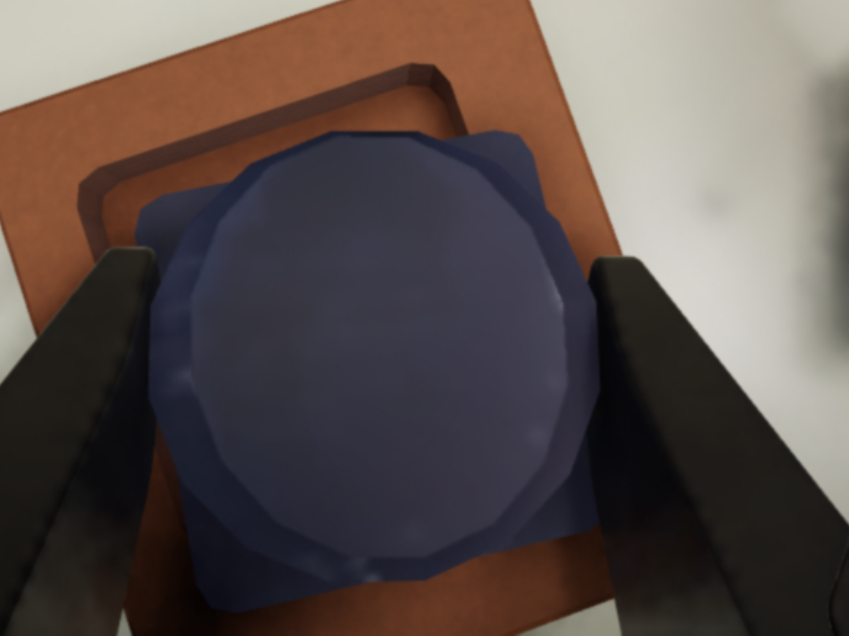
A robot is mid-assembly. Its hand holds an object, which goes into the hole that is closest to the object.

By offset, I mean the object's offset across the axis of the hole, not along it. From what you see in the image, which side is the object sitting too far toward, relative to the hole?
The right
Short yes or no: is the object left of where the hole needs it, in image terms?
No
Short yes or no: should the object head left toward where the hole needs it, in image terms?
Yes
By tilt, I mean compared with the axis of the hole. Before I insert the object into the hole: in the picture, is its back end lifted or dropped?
Lifted
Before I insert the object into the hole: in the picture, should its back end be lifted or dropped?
Dropped
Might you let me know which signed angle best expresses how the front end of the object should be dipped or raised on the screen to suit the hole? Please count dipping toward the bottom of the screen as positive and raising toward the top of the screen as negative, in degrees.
-5°
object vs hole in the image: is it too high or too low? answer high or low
low
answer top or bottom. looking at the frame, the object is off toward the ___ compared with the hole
bottom
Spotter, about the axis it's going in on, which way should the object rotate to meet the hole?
Counterclockwise
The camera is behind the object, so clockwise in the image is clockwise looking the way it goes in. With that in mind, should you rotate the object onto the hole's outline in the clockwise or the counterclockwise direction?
Rotate it in the counterclockwise direction.
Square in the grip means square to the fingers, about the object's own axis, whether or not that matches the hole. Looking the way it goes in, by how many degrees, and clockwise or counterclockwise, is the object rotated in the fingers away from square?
It's rotated 12° counterclockwise away from square.
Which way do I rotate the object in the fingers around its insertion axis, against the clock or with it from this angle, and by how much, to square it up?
With the clock, 12°
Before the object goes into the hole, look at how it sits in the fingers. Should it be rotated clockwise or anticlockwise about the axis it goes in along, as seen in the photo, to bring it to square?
It should be rotated clockwise.
